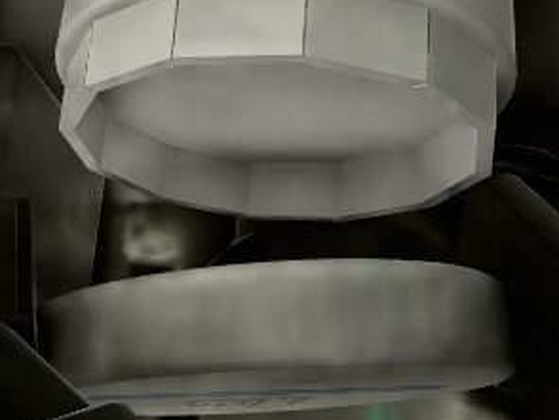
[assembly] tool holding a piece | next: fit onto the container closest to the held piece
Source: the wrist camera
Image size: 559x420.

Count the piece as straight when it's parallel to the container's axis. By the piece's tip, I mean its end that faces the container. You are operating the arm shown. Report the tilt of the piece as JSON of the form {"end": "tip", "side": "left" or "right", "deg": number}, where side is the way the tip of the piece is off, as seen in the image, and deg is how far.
{"end": "tip", "side": "left", "deg": 10}

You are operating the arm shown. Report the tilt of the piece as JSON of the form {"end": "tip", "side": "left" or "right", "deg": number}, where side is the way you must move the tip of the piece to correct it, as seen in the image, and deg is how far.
{"end": "tip", "side": "right", "deg": 10}

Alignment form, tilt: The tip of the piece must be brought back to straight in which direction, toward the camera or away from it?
The tip must be brought back 6° away from the camera.

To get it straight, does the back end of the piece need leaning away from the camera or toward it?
Toward the camera

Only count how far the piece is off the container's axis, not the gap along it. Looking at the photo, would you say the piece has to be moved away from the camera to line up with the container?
No
